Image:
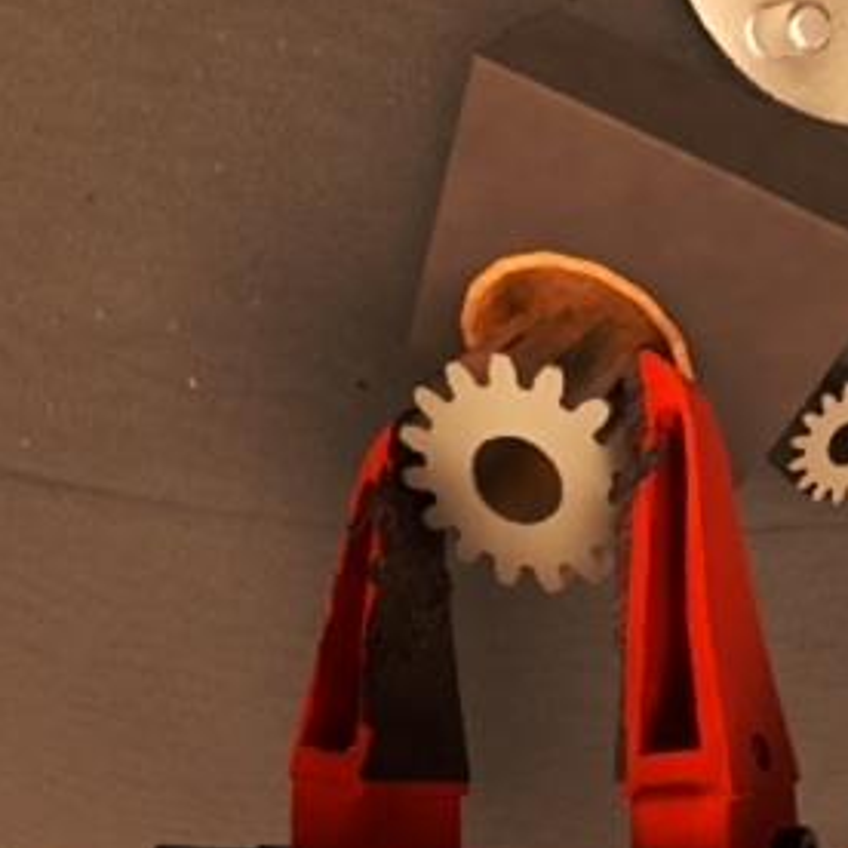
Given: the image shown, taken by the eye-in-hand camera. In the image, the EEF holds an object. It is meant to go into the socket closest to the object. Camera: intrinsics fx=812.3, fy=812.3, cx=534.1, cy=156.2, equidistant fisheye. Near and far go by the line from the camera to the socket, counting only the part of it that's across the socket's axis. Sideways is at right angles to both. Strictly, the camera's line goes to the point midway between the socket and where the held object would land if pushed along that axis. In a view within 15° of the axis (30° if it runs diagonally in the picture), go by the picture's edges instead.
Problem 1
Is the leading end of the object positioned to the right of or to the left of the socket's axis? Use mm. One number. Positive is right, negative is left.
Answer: 6.3
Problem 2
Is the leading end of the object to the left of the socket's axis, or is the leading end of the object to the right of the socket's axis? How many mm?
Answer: 6.3 mm right
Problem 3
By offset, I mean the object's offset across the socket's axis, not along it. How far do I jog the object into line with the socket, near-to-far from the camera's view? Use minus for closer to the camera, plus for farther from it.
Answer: +4.0 mm
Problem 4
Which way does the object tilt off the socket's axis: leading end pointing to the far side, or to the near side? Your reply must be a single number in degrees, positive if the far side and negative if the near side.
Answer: 18.2
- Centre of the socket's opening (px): (571, 359)
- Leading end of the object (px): (575, 417)
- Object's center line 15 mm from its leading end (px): (542, 452)
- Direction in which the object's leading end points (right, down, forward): [0.40, -0.10, 0.91]
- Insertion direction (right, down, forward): [0.42, -0.42, 0.80]
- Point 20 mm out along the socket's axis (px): (528, 426)
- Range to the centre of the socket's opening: 16.2 cm
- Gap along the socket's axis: 15.8 mm
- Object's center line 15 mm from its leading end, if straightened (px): (540, 475)
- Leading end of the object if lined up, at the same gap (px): (538, 411)
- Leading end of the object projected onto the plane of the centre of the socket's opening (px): (607, 364)
